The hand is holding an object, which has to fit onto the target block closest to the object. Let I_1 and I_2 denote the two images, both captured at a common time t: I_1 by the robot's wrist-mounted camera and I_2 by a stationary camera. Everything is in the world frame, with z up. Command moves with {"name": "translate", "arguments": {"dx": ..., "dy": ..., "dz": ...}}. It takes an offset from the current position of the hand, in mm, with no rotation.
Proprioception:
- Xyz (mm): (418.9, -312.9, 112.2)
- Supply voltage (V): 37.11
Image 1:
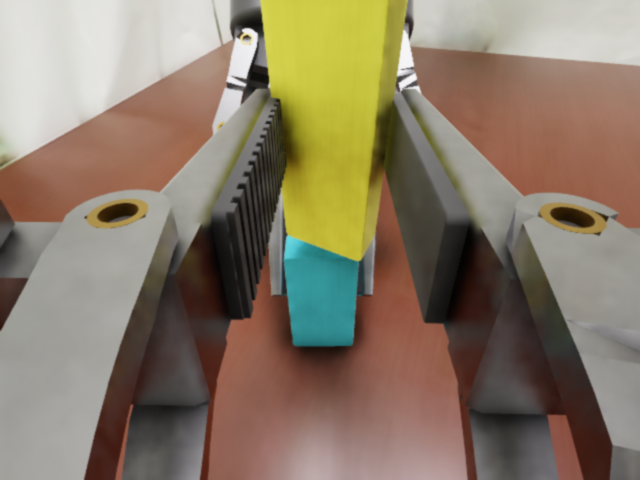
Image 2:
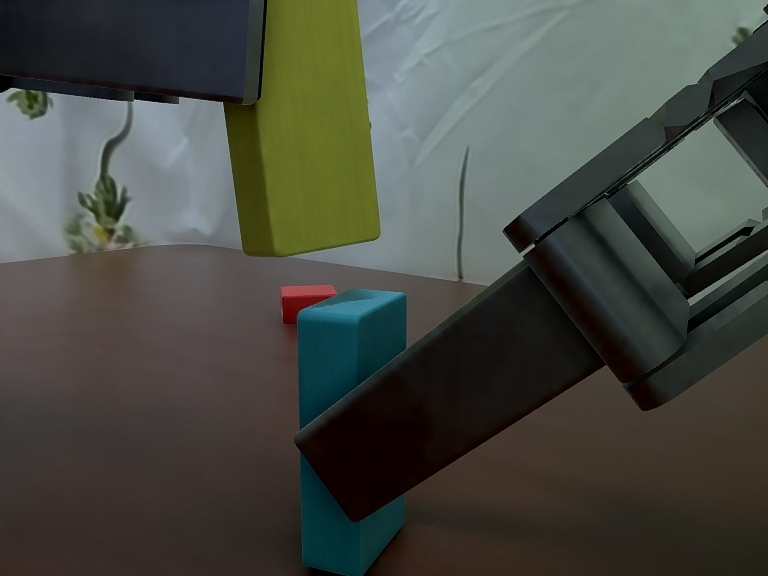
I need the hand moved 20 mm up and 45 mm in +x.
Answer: {"name": "translate", "arguments": {"dx": 45.0, "dy": 0.0, "dz": 20.0}}
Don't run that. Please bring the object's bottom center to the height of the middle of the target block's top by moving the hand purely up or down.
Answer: {"name": "translate", "arguments": {"dx": 0.0, "dy": 0.0, "dz": -11.7}}
